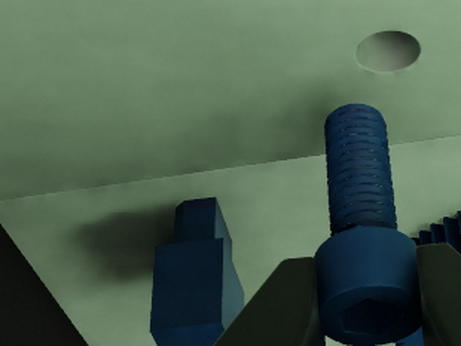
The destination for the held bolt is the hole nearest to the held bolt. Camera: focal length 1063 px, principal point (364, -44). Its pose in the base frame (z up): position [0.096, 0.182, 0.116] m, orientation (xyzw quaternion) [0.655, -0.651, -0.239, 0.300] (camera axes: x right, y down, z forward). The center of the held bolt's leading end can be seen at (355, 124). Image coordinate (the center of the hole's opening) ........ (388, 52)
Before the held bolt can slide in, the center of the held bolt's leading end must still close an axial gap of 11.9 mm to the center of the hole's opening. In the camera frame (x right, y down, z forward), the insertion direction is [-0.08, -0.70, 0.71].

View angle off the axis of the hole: 50°
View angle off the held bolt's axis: 49°

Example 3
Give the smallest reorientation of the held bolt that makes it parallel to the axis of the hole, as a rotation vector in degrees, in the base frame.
[0, -5, 0]
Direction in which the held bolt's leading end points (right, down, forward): [-0.08, -0.64, 0.76]

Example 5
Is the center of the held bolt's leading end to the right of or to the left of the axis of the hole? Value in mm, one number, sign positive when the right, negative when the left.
-5

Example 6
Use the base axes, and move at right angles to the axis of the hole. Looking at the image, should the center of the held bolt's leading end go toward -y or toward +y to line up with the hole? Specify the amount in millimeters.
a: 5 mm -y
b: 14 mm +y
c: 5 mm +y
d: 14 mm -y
a
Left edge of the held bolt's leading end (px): (324, 127)

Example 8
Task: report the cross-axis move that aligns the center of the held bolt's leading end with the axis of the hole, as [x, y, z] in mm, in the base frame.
[0.2, -5.5, 0.0]
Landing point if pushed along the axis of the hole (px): (349, 55)
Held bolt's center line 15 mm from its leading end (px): (363, 217)

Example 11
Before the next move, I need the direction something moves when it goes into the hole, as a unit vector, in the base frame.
[0.00, 0.00, -1.00]

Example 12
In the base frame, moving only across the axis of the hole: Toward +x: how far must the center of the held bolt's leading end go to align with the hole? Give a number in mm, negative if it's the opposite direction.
0
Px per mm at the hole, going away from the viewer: 4.5

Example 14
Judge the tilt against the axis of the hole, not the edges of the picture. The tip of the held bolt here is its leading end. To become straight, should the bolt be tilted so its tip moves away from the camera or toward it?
It should be tilted so its tip moves toward the camera.

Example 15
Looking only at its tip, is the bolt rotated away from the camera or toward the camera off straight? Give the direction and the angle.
Away from the camera, 5°
